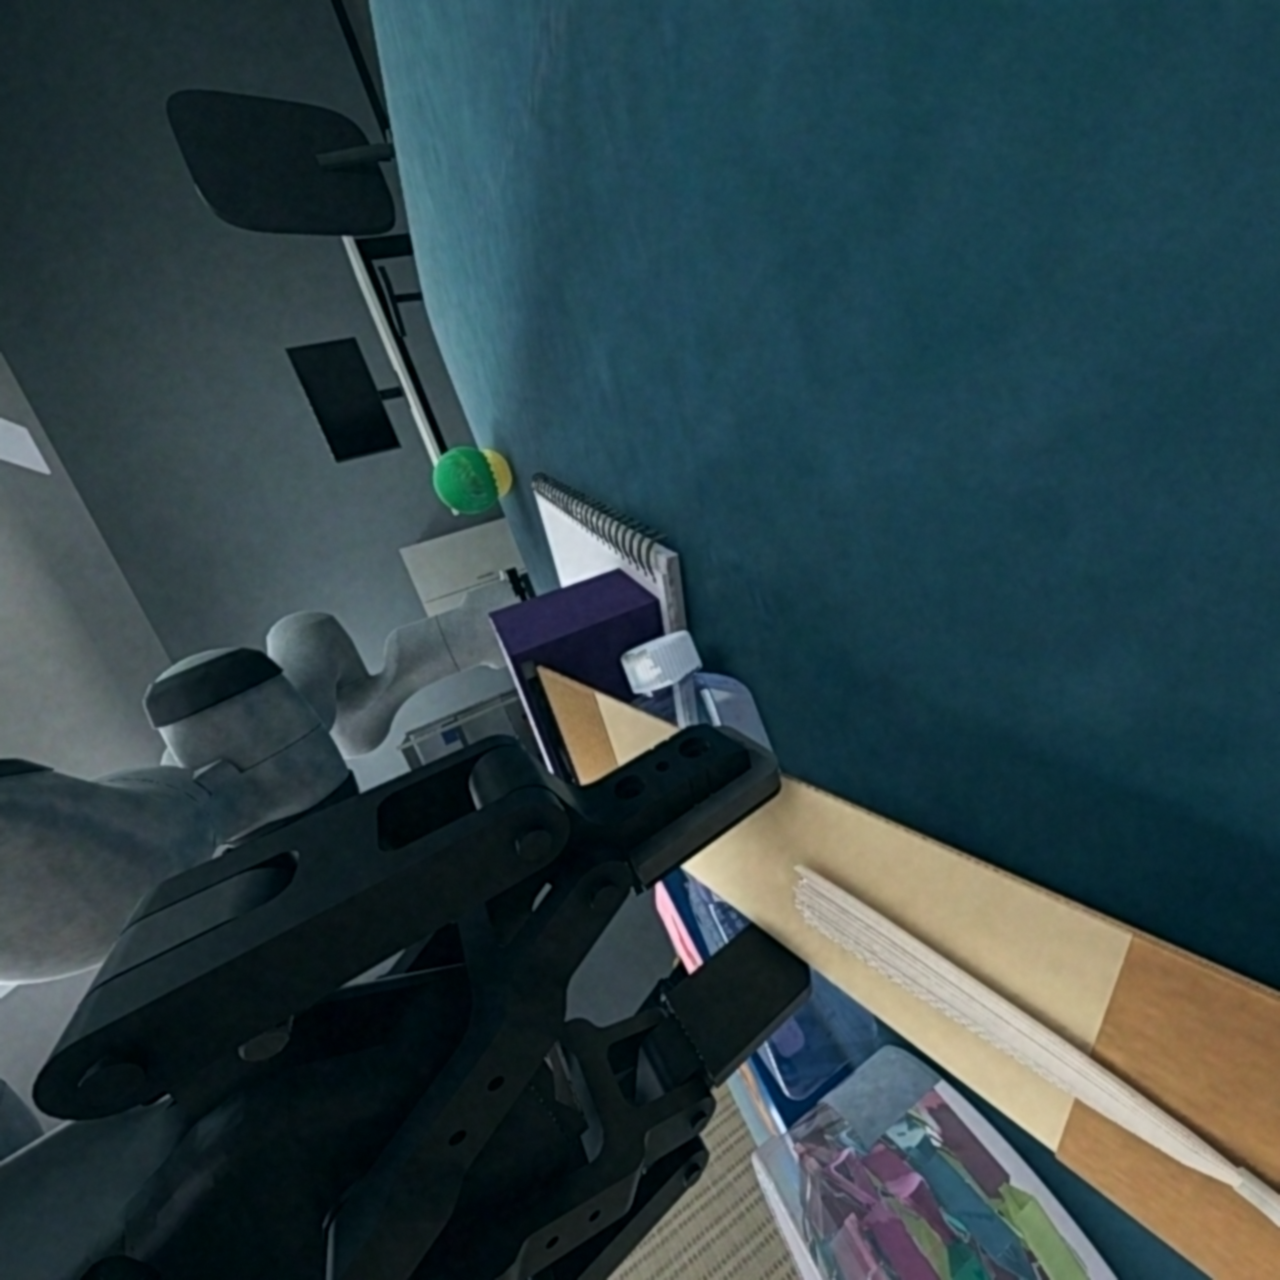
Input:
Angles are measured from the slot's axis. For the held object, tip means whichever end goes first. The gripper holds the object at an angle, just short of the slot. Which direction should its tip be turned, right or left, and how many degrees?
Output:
Right, 17 degrees
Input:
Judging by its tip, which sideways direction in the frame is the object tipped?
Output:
Left
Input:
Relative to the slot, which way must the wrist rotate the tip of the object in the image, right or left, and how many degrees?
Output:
Right, 17 degrees
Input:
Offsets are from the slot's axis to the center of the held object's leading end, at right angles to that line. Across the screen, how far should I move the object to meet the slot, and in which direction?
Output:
4.5 mm to the left
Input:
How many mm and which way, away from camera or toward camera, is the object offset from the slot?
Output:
8.9 mm toward the camera.
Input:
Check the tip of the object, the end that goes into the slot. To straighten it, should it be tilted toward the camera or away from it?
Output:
Toward the camera
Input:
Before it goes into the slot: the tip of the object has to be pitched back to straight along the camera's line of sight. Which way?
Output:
Toward the lens
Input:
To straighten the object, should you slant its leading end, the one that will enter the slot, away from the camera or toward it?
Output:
toward
